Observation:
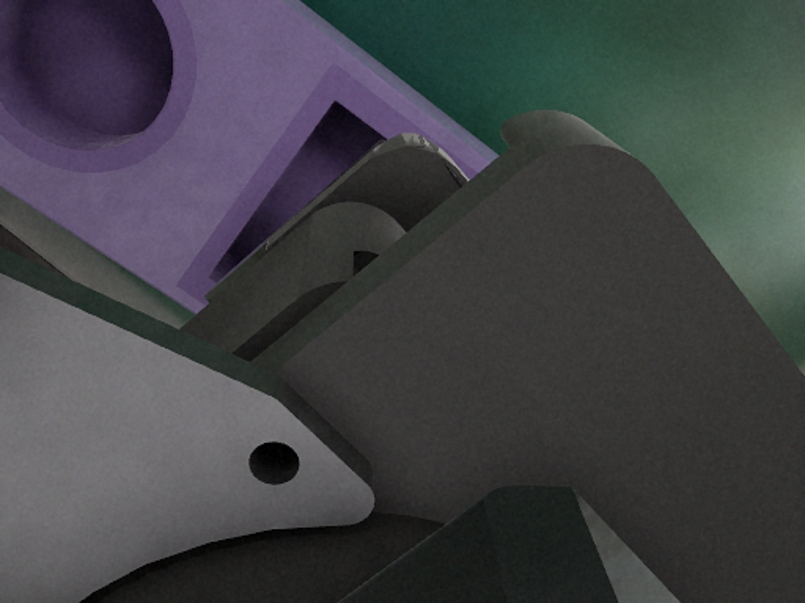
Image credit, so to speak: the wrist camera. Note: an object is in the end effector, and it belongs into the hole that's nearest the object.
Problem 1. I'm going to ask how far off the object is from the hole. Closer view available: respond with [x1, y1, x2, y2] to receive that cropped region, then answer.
[120, 0, 620, 500]
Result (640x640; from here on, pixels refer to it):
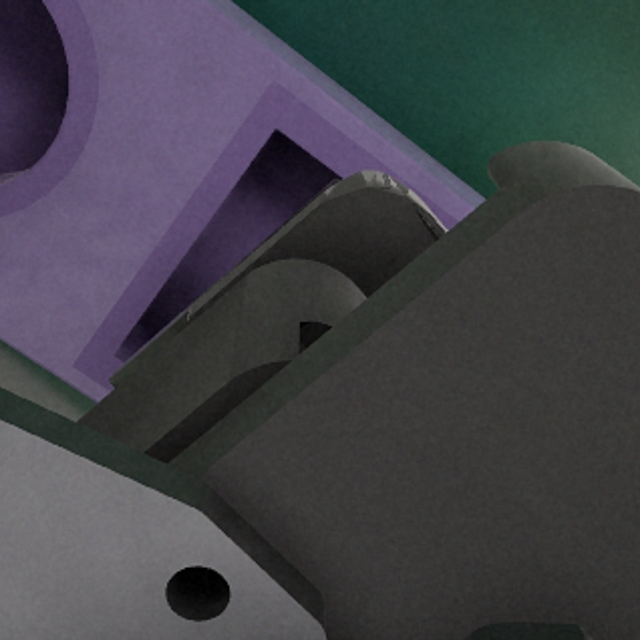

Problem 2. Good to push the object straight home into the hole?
No. Turn the object 12.1° counterclockwise, as seen from its back end. Shift the object 4.1 mm left and 2.8 mm to the near side. Then push it straight in.

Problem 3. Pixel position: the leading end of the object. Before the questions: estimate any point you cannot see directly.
[301, 363]

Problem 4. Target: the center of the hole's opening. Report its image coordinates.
[285, 312]

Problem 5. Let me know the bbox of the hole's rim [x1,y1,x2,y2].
[113, 127, 460, 476]

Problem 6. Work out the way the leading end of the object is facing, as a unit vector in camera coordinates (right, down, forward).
[-0.04, -0.37, 0.93]

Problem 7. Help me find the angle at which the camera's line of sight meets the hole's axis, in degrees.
16.1°

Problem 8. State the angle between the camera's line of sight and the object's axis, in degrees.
20.2°

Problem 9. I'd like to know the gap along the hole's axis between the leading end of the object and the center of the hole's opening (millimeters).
21.0 mm

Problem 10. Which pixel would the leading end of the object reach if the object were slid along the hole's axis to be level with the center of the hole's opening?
[304, 328]
